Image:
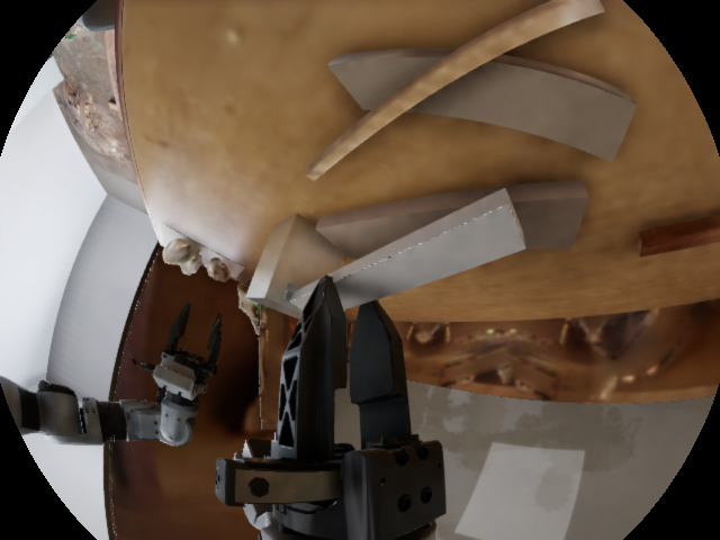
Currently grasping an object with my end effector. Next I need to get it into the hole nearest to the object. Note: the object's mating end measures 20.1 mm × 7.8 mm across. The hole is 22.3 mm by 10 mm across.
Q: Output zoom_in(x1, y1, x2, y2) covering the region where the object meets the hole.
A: zoom_in(260, 220, 420, 380)
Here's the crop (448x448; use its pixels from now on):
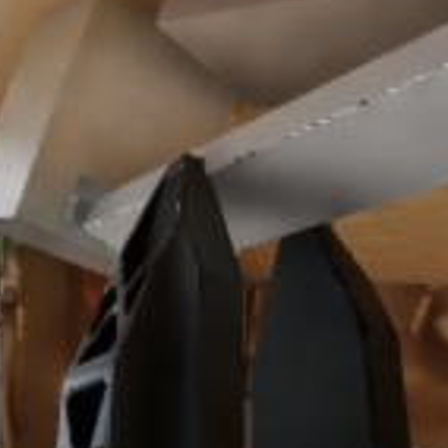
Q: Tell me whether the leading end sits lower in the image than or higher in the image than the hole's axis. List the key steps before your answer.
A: Leading end at [125, 237], hole at [114, 214]
Gap along the axis ≈ 1.8 mm
Pushed straight in, it lands at [121, 237]
Its miss has a component of 22.9 px down in the image
Scale that way ≈ 4.48 px/mm
Offset = 22.9 / 4.48 = 5.1 mm
Final answer: lower
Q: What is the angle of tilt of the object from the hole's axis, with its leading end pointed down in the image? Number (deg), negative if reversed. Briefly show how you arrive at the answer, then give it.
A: Leading end at [125, 237]
50 mm back along its center line: [264, 185]
If it were straight, that would be at [279, 243]
The difference has a component of 57.7 px up in the image
At about 5.96 px/mm, that's 57.7 / 5.96 = 9.7 mm
Its tail end leans asin(9.7 / 50) = 11° that way, so its leading end points down in the image
Final answer: 11
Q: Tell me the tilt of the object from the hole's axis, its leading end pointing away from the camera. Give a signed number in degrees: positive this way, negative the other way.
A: 3
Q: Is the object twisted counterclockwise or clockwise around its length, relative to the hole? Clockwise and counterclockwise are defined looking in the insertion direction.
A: clockwise
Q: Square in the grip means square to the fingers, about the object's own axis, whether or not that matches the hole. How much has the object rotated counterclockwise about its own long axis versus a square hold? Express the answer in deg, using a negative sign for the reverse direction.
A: -14
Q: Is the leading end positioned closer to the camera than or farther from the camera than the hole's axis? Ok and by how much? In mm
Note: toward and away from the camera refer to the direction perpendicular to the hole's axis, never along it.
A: farther, 2.0 mm
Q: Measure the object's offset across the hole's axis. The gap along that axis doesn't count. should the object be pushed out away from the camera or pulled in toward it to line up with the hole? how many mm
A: pulled in toward the camera, 2.0 mm
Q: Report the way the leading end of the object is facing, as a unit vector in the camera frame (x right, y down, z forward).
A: [-0.63, 0.28, 0.72]
